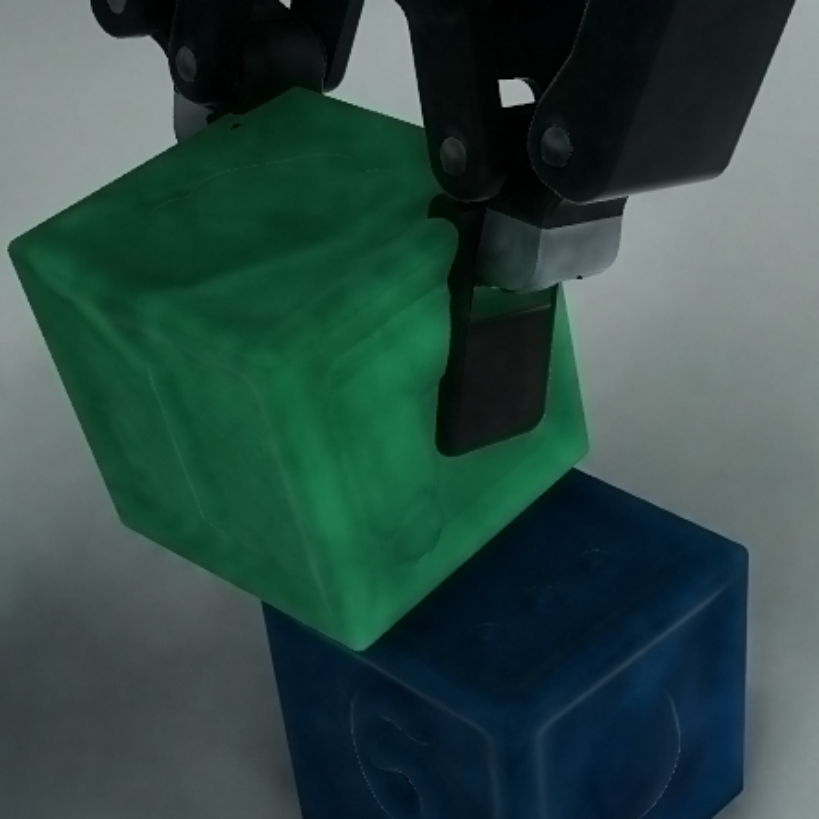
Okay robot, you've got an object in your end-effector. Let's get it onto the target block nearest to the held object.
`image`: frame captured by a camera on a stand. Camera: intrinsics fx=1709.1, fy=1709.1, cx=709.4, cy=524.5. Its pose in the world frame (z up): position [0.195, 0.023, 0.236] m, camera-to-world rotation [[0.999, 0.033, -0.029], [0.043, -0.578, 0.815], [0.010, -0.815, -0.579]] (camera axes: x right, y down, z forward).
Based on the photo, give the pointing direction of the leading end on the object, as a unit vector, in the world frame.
[0.08, 0.12, -0.99]

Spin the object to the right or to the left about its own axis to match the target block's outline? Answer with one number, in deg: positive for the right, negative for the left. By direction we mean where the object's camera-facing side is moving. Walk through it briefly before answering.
Across its leading end, its midline runs from [234, 590] to [470, 400]
Matched to the target block, that would run from [229, 587] to [475, 402]
So it's rolled about 2° to the right
=> -2

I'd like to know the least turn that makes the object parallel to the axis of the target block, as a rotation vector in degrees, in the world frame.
[-7, 5, 0]

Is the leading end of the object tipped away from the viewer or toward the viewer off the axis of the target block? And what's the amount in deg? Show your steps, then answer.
If it were straight, the object would be seen about 56° from end-on
It's seen about 51° from end-on
Its back end leans 56 - 51 = 5° toward the viewer, so its leading end points away from the viewer
=> away, 5°

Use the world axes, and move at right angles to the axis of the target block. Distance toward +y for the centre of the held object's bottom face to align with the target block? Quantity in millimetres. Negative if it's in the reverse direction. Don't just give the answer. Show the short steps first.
Move to the right ≈ 21.7 mm, along [0.97, 0.23, 0.00]
Move away from the viewer ≈ -17.7 mm, along [-0.23, 0.97, 0.00]
y: 21.7 × 0.23 + -17.7 × 0.97 = -12.2 mm
=> -12.2

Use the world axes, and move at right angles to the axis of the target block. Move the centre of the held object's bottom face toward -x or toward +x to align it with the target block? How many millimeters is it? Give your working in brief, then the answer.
Move to the right ≈ 21.7 mm, along [0.97, 0.23, 0.00]
Move away from the viewer ≈ -17.7 mm, along [-0.23, 0.97, 0.00]
x: 21.7 × 0.97 + -17.7 × -0.23 = 25.1 mm
=> +x, 25.1 mm

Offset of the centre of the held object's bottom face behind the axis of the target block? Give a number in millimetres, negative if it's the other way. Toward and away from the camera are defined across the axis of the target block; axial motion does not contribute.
17.7

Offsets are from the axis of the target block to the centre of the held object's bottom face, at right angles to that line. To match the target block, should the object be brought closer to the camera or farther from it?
Closer

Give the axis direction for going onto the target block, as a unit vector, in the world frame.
[0.00, 0.00, -1.00]

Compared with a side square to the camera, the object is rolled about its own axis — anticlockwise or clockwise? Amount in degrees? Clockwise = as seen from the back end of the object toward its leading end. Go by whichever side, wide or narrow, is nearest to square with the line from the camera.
anticlockwise, 36°

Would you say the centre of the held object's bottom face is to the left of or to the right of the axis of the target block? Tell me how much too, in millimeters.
left, 21.7 mm

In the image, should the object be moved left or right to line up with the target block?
Right

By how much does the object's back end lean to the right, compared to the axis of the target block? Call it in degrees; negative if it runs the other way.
-6

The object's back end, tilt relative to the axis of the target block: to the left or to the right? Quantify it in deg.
left, 6°

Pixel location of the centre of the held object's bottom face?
[359, 490]

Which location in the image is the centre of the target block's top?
[506, 559]

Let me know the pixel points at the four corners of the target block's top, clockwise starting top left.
[251, 574], [501, 427], [753, 544], [512, 727]

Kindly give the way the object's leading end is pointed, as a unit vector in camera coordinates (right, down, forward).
[0.07, 0.74, 0.67]

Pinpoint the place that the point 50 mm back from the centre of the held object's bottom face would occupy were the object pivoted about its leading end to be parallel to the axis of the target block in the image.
[321, 202]

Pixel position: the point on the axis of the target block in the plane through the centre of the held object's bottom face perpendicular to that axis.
[504, 540]

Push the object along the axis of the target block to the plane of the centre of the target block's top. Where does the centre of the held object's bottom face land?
[361, 509]

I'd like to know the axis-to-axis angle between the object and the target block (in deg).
8°

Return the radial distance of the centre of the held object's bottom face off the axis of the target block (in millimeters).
28.0 mm
